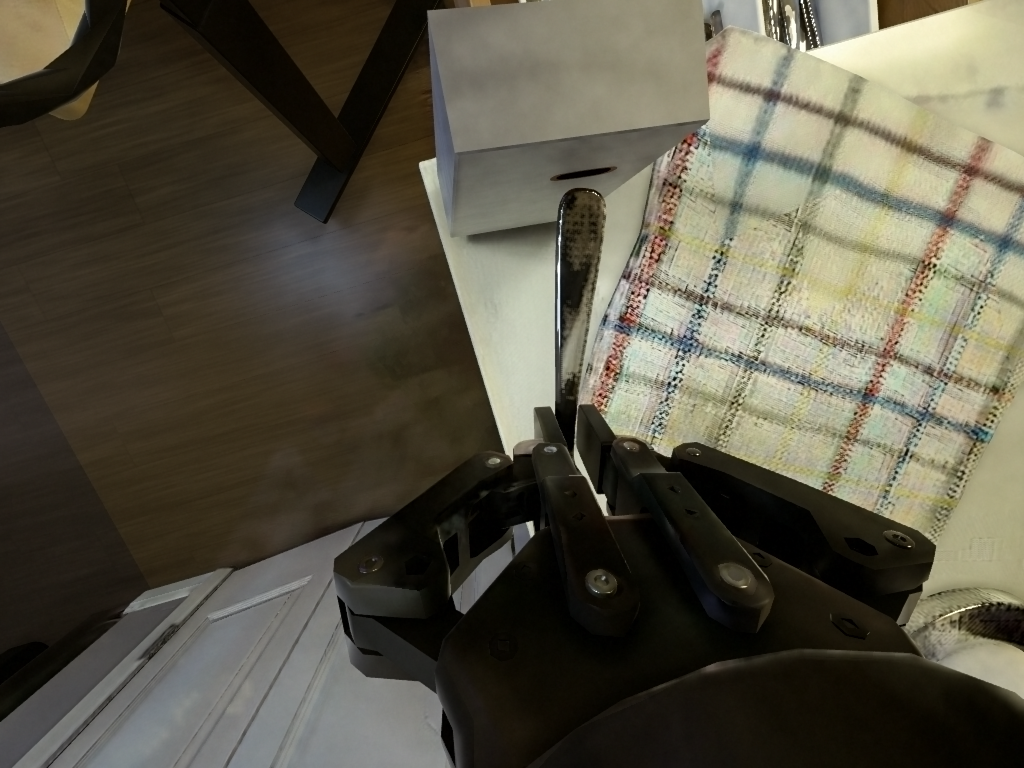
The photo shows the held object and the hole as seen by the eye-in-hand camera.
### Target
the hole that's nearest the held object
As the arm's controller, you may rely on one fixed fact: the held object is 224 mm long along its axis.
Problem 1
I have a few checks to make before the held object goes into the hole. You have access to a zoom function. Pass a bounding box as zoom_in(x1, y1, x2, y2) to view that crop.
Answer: zoom_in(440, 130, 720, 410)
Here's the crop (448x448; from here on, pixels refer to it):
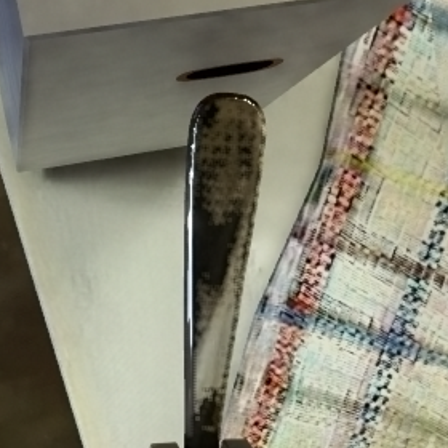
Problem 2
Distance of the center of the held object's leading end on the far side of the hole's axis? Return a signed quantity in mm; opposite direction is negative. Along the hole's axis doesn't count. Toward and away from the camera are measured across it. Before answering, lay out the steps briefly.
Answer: Leading end at (231, 92), hole at (229, 70)
Gap along the axis ≈ 4.4 mm
Pushed straight in, it lands at (228, 72)
Its miss has a component of 2.1 px away from the camera
Scale that way ≈ 1.2 px/mm
Offset = 2.1 / 1.2 = 1.8 mm
=> 1.8
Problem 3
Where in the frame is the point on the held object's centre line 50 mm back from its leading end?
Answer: (212, 307)
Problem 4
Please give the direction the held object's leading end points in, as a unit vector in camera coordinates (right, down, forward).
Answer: [0.05, -0.96, -0.26]
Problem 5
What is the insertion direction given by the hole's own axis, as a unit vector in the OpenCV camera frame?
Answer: [-0.18, -0.96, -0.21]
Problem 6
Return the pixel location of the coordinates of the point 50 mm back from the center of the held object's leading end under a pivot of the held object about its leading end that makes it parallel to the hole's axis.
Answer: (259, 304)
